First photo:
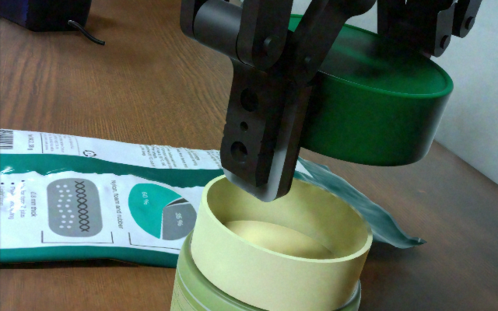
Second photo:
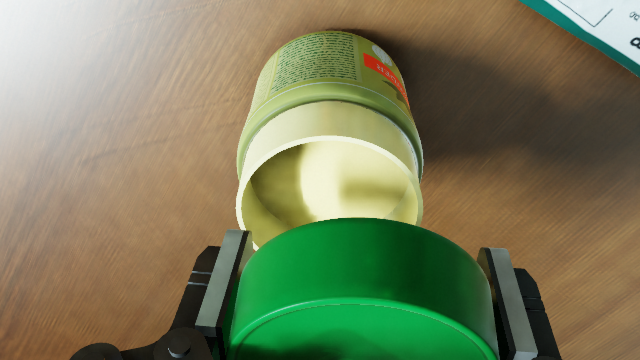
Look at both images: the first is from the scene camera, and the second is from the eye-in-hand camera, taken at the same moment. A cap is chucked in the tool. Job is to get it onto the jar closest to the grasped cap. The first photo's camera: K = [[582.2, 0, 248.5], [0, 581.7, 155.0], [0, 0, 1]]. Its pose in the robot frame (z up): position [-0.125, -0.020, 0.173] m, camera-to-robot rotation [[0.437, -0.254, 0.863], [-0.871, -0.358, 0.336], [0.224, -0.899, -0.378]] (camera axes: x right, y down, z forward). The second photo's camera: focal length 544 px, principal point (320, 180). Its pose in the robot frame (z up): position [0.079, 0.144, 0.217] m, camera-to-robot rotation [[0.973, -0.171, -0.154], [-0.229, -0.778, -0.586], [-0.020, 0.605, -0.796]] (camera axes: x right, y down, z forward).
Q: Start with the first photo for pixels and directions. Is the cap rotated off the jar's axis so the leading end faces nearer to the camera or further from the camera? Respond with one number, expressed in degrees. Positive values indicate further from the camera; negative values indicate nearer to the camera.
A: 5
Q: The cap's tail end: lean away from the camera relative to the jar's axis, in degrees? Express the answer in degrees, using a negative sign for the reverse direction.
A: -5
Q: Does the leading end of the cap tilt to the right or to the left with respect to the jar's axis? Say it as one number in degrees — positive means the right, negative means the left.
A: -3
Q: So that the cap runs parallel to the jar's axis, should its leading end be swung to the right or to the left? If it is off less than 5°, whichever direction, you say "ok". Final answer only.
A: ok
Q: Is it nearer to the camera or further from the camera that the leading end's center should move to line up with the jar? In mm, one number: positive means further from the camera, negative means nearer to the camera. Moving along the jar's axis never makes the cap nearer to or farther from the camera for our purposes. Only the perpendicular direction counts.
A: -8
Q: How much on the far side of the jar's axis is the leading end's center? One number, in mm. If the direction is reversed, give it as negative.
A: 8
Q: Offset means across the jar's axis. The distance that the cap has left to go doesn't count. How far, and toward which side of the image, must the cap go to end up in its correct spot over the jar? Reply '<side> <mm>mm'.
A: left 5mm
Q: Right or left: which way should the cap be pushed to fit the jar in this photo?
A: It should be pushed to the left.
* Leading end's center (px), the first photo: (331, 112)
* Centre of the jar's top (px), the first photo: (287, 211)
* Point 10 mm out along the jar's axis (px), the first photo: (294, 186)
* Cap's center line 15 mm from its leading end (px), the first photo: (345, 71)
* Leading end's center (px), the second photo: (362, 303)
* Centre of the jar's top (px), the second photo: (329, 214)
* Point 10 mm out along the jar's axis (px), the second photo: (329, 235)
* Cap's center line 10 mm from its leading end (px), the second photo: (361, 335)
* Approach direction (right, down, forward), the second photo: [0.02, -0.61, 0.80]
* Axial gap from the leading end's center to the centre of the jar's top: 37 mm
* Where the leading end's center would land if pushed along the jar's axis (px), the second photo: (357, 215)
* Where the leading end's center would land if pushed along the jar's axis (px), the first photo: (303, 205)
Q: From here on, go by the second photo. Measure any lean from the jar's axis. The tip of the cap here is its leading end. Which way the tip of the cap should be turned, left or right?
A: It should be turned to the left.
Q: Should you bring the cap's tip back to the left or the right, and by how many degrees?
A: The left, 4°
